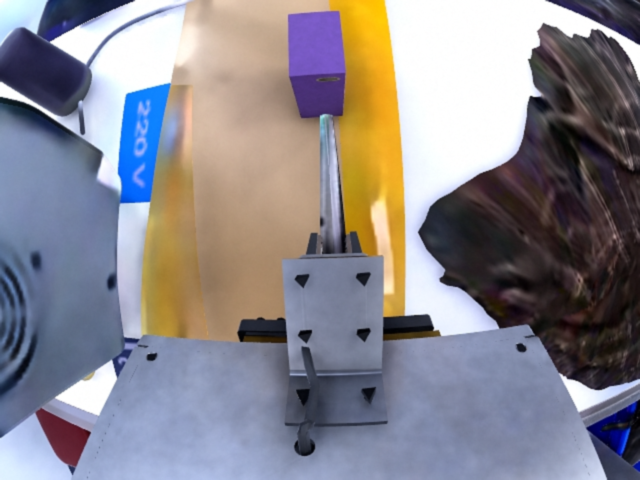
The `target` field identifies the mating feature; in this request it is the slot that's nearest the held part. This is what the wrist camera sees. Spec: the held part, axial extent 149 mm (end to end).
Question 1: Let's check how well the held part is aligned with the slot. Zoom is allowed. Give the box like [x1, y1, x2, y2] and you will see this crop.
[260, 50, 380, 170]
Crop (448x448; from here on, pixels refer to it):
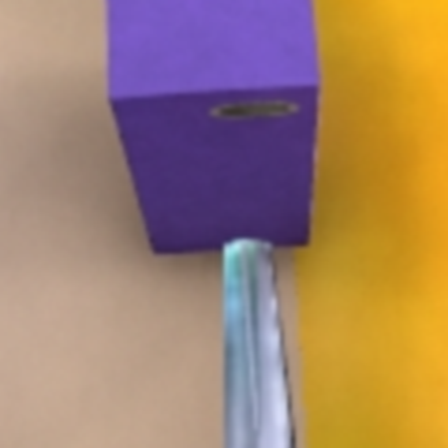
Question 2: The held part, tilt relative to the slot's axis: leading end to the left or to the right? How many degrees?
0°
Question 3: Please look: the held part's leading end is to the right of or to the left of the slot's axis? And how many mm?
3 mm left
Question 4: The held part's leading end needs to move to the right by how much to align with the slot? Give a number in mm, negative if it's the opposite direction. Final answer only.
3
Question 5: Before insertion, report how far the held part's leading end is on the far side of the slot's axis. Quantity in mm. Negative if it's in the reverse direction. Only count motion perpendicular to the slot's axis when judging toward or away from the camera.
0
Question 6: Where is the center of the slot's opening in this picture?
[254, 109]
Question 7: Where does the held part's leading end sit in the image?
[247, 240]
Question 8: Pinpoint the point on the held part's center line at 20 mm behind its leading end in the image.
[254, 356]
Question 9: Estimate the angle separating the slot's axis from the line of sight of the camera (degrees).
61
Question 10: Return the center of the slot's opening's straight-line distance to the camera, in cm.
20.3 cm
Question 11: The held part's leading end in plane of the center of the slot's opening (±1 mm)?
No
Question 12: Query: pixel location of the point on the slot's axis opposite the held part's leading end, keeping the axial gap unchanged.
[263, 238]
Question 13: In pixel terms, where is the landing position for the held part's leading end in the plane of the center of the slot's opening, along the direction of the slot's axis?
[239, 111]
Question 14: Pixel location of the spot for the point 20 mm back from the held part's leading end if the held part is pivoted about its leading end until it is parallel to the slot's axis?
[254, 354]
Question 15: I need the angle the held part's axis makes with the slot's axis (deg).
5
